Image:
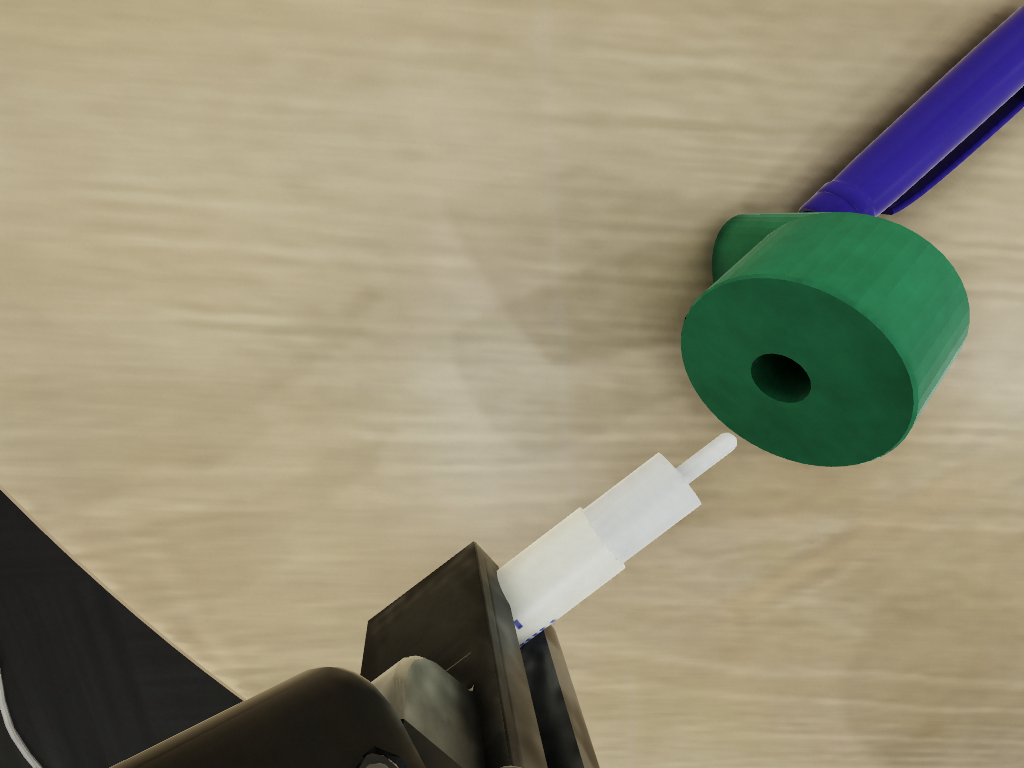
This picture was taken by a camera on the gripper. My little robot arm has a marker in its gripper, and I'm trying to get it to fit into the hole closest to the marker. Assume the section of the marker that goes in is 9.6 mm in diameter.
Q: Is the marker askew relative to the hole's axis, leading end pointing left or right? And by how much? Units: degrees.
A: 11° right
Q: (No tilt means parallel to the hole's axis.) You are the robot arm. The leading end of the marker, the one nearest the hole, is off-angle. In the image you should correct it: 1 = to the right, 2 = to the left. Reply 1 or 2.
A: 2
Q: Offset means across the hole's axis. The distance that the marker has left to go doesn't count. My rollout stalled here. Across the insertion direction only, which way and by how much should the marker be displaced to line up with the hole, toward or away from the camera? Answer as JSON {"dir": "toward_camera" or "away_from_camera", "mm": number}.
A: {"dir": "away_from_camera", "mm": 4.1}
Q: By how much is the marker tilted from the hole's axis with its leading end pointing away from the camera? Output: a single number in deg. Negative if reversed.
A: -25
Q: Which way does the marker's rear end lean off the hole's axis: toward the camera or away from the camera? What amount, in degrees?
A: 25° away
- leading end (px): (734, 436)
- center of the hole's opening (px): (779, 378)
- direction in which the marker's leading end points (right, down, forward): [0.79, -0.61, -0.04]
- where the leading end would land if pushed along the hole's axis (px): (794, 366)
